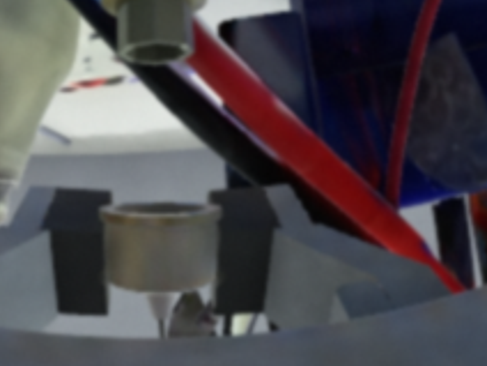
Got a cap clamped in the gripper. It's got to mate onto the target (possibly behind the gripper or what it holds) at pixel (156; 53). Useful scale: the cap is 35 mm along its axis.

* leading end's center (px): x=160, y=208
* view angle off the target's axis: 72 deg
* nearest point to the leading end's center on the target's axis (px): x=161, y=208
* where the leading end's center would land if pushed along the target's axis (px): x=154, y=50
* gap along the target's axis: 28 mm
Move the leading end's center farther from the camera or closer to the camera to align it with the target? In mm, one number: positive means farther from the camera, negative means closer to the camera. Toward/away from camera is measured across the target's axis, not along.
2
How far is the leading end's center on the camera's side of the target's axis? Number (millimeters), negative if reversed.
2
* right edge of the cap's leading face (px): x=221, y=206
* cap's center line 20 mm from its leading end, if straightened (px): x=164, y=326
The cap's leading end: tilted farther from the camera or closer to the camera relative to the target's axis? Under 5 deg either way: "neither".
closer
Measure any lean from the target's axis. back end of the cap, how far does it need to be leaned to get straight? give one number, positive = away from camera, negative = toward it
-7°
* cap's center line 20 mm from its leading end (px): x=161, y=322
